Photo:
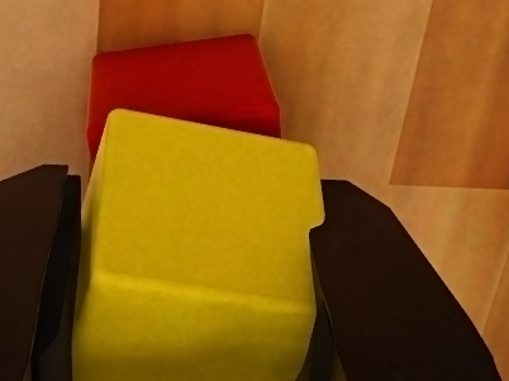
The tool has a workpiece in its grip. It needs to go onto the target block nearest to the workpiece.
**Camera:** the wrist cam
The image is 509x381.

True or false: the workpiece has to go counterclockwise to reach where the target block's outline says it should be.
True.

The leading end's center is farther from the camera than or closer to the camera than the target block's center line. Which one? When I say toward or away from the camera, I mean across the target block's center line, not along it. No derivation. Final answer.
closer

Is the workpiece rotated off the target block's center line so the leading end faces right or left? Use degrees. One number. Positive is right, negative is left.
6.3

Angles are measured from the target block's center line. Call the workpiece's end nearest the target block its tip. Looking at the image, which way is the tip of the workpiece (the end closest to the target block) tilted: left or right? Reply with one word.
right

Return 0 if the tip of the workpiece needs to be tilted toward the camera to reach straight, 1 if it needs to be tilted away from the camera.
1

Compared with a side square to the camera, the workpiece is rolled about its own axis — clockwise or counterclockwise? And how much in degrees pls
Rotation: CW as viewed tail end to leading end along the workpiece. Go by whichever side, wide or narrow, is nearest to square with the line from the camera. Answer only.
14.8 deg clockwise
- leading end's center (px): [189, 191]
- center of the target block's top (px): [193, 199]
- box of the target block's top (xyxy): [85, 105, 291, 284]
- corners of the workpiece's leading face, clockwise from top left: [110, 102], [317, 141], [255, 265], [72, 235]
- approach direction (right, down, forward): [-0.10, -0.47, 0.88]
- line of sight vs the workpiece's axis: 48.2 deg
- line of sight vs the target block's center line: 34.3 deg
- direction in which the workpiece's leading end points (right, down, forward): [-0.02, -0.68, 0.73]
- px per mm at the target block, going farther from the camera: 5.2
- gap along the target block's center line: 6.7 mm
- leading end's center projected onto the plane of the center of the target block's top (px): [185, 167]
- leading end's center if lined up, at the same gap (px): [197, 223]
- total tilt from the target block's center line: 15.4 deg
